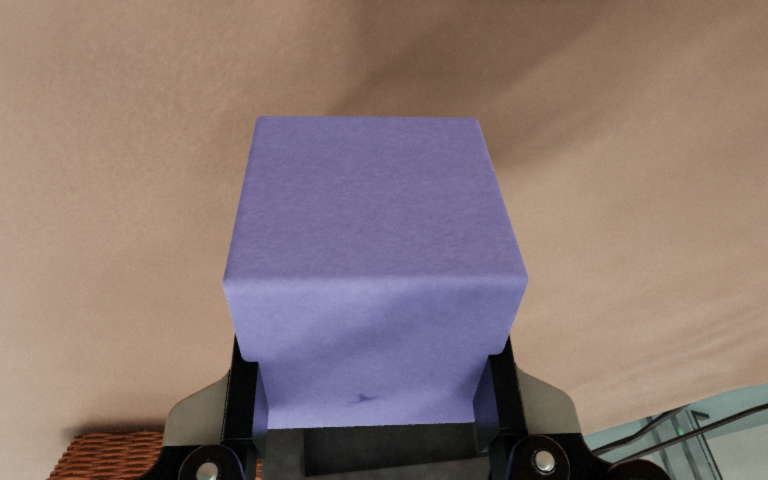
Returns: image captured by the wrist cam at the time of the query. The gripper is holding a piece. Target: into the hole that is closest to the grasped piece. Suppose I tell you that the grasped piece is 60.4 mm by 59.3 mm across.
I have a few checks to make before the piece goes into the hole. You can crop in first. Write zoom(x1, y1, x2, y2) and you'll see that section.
zoom(140, 10, 610, 480)
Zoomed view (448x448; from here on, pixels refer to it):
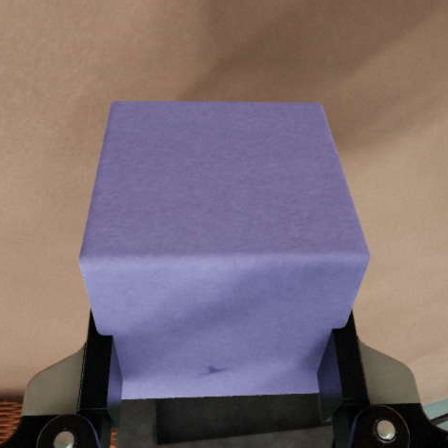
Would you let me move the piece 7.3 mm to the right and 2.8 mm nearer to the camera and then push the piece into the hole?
No. Swing the piece's rear end 10.4° nearer to the camera, pivoting on its leading end. Roll it 3.6° anticlockwise, as seen from its rear end. Then make that move, and slide it straight in.
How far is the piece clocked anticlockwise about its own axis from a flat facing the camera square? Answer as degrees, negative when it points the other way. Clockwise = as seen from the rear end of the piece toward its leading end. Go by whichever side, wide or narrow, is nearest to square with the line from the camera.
+3.7
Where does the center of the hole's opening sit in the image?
(234, 348)
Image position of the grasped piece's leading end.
(216, 312)
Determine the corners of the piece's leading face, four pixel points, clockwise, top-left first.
(131, 246), (294, 244), (322, 395), (114, 401)
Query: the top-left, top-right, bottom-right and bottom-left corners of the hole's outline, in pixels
(149, 281), (301, 269), (334, 425), (152, 445)
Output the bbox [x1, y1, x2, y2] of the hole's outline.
[149, 269, 334, 445]
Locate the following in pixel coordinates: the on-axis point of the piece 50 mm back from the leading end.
(220, 202)
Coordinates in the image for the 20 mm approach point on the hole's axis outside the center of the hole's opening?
(237, 327)
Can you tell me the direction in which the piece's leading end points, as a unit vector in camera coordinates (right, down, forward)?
[-0.04, 0.70, 0.71]
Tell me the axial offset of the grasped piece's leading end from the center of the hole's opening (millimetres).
24.3 mm
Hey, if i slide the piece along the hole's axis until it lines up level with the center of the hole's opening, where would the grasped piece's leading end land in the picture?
(215, 339)
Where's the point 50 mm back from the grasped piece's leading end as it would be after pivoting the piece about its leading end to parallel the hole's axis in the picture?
(219, 229)
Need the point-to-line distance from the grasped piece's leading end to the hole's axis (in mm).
7.8 mm
